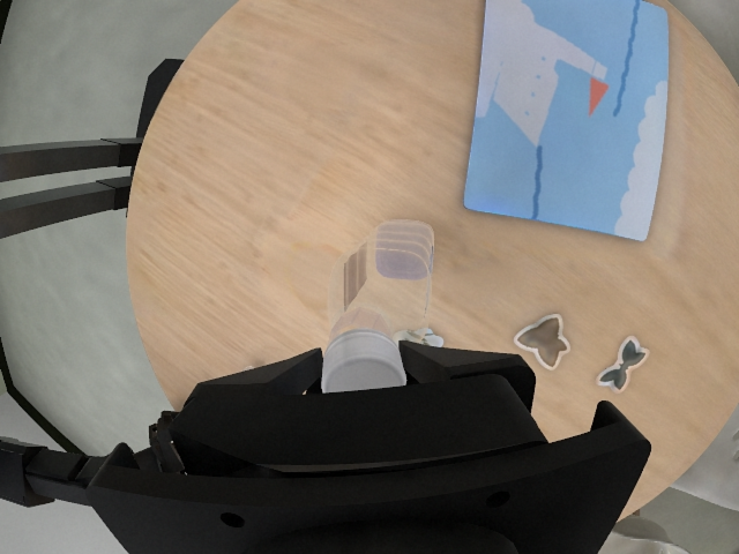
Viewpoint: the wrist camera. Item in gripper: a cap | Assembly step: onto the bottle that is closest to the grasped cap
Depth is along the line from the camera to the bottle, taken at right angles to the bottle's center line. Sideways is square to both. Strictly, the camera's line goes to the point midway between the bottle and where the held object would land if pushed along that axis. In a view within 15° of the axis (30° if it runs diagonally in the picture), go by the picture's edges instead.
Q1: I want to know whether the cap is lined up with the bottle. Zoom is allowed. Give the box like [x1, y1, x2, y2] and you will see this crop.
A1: [280, 280, 440, 440]
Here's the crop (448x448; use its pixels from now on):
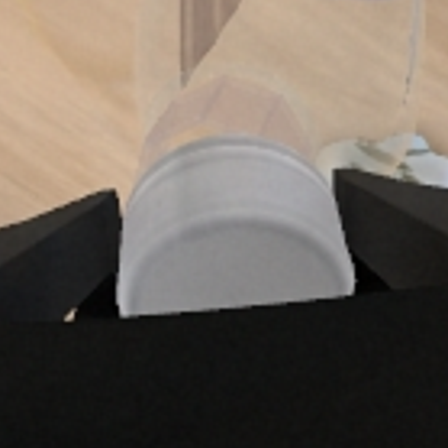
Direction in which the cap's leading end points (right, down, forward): [-0.07, -0.39, 0.92]
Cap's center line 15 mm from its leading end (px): (235, 279)
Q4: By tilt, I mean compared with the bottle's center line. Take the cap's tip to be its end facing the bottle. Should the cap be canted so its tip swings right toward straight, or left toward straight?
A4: Right
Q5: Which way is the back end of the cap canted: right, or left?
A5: It's canted right.
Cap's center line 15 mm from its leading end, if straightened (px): (206, 269)
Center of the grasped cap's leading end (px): (230, 217)
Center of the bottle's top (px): (211, 194)
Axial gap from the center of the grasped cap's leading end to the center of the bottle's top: 6 mm
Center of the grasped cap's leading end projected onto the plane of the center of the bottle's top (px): (238, 198)
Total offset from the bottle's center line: 4 mm
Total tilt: 16 degrees
